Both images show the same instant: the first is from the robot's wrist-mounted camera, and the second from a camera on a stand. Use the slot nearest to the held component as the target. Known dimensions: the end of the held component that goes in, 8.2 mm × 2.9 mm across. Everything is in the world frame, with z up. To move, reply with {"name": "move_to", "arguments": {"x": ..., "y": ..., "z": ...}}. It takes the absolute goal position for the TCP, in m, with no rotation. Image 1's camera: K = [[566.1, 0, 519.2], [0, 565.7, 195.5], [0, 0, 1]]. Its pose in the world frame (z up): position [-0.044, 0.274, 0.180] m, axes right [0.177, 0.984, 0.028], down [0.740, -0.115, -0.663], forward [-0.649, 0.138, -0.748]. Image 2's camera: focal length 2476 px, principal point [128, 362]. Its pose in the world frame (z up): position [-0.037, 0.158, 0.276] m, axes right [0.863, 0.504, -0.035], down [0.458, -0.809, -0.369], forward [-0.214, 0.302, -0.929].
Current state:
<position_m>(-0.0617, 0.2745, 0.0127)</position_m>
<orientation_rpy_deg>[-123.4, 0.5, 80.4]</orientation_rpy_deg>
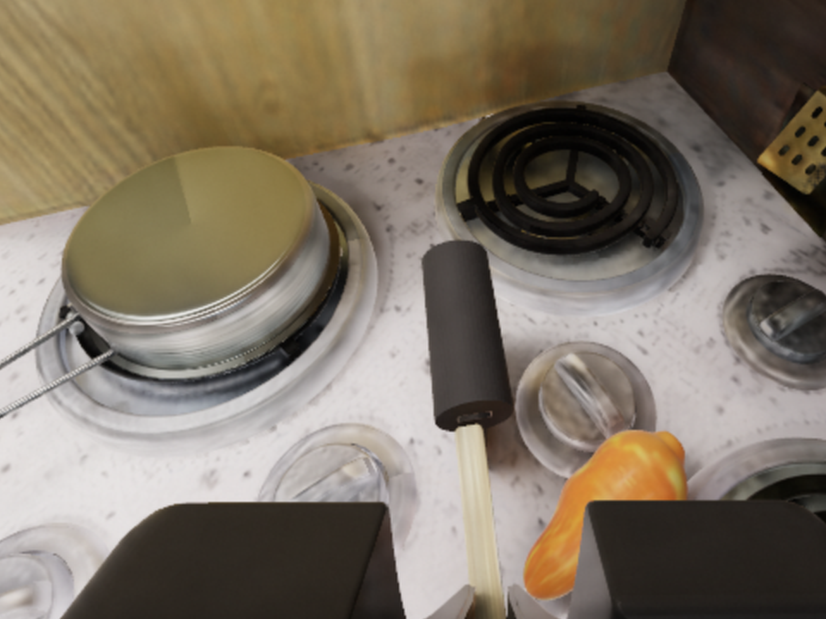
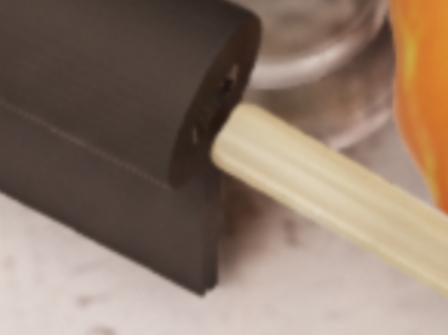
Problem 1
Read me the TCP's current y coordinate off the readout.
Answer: 0.2745 m
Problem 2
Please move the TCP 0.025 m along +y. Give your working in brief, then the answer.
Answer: Now at (-0.0617, 0.2745, 0.0127)
Move by (0.0000, 0.0250, 0.0000)
x: -0.0617 + 0.0000 = -0.0617
y: 0.2745 + 0.0250 = 0.2995
z: 0.0127 + 0.0000 = 0.0127
Answer: {"name": "move_to", "arguments": {"x": -0.0617, "y": 0.2995, "z": 0.0127}}
